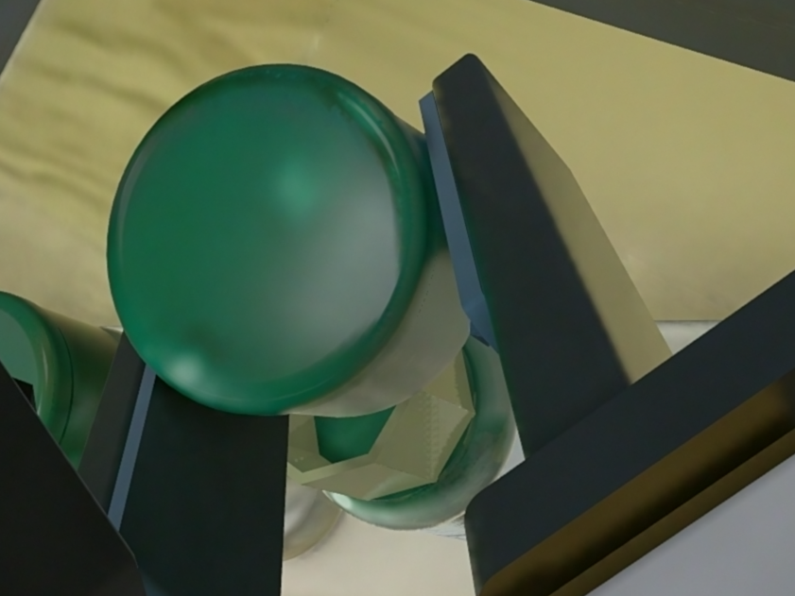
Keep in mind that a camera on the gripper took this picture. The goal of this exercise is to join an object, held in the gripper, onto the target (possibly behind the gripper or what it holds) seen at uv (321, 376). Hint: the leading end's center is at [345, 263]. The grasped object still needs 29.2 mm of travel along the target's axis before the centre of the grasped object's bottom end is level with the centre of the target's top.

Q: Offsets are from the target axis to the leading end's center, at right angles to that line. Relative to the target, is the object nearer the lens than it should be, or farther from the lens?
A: Nearer

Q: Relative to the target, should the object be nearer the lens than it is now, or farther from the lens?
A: Farther

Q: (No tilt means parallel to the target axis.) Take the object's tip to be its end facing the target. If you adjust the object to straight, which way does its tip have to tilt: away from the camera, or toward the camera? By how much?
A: Toward the camera, 8 degrees

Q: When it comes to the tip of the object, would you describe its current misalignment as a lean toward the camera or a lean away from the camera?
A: Away

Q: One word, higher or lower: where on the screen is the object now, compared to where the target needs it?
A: higher

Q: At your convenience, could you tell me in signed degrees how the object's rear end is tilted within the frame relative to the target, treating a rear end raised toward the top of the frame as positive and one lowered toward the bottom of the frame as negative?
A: -5°

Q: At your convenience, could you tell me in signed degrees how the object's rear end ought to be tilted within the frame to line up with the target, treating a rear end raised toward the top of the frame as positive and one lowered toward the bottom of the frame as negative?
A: +5°

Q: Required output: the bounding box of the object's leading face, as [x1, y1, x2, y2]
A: [212, 116, 490, 416]

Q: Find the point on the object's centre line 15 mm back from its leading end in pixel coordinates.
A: [288, 243]

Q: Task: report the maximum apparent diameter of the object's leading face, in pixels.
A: 303 px

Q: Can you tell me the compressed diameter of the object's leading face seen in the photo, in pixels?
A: 274 px

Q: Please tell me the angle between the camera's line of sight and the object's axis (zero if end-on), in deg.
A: 25°

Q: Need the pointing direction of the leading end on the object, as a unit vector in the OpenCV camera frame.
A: [0.35, 0.21, 0.91]

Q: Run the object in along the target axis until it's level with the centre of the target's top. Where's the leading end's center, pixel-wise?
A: [448, 320]

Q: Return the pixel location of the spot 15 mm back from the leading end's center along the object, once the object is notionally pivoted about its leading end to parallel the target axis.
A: [278, 226]
